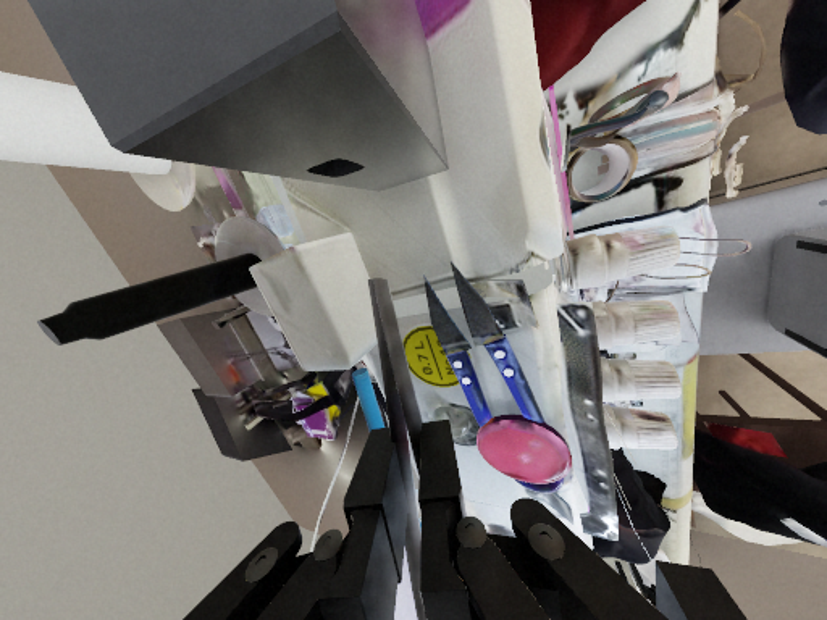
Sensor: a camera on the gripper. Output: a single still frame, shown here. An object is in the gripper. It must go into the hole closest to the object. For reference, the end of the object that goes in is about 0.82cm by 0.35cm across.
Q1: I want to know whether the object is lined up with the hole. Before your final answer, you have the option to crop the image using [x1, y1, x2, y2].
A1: [190, 60, 530, 400]
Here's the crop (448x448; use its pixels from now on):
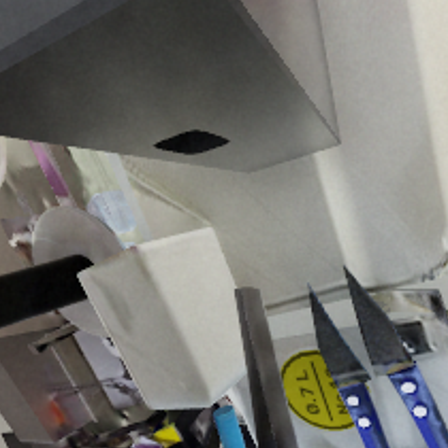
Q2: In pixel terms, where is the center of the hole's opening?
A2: (194, 143)
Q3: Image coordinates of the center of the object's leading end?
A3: (247, 289)
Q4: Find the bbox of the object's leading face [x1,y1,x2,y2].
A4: [233, 287, 260, 291]
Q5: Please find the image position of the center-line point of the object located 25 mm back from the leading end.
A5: (273, 419)
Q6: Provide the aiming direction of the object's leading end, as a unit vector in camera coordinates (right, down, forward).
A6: [-0.19, -0.98, -0.02]
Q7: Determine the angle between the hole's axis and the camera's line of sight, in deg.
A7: 77 degrees
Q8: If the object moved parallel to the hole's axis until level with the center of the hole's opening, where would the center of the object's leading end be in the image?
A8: (204, 144)
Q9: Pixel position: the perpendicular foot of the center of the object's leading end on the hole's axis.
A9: (240, 293)
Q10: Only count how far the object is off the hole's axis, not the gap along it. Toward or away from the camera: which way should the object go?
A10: Toward the camera
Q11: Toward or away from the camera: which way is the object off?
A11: Away from the camera
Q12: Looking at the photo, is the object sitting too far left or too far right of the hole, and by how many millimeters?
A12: Too far right, 1.5 mm
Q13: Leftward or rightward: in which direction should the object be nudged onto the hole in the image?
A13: Leftward
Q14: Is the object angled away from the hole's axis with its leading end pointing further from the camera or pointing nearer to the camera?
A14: Further
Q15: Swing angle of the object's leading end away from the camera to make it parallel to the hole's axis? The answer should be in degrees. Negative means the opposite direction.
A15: -18
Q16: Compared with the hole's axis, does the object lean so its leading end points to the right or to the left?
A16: Right
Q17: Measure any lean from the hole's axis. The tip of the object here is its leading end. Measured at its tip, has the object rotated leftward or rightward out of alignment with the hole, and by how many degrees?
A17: Rightward, 6°
